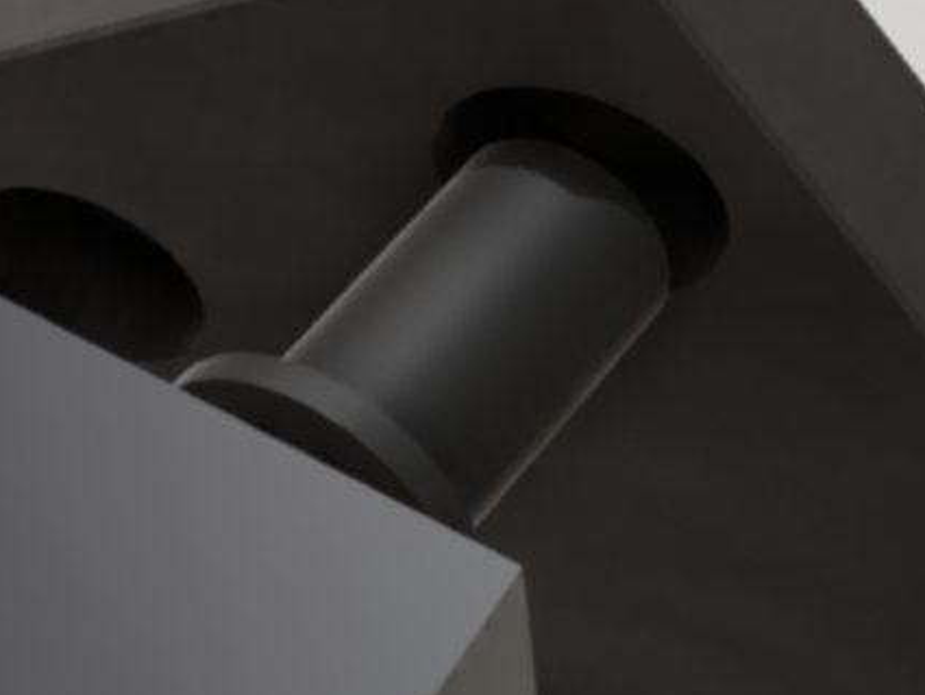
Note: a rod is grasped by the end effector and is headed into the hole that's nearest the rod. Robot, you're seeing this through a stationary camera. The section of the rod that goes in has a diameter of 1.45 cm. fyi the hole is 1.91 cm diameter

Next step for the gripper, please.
Swing the rod's rear end 13° right and 7° away from the camera, pivoting on its leading end. Then push it straight in.
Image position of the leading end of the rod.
[562, 237]
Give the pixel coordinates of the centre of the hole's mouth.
[578, 192]
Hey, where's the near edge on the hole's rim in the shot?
[617, 107]
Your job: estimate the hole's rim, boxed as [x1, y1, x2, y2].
[432, 86, 729, 293]
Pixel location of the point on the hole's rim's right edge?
[724, 257]
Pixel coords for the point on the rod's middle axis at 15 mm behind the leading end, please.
[432, 382]
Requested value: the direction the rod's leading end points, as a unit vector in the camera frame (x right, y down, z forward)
[0.63, -0.54, 0.56]
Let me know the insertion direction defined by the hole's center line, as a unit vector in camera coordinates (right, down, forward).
[0.45, -0.73, 0.52]
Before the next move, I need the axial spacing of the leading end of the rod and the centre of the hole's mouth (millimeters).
4.2 mm
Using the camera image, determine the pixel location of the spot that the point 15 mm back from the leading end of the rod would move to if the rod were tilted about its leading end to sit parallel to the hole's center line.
[475, 427]
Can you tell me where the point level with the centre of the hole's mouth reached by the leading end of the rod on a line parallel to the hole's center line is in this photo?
[585, 186]
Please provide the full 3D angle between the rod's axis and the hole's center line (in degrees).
15°
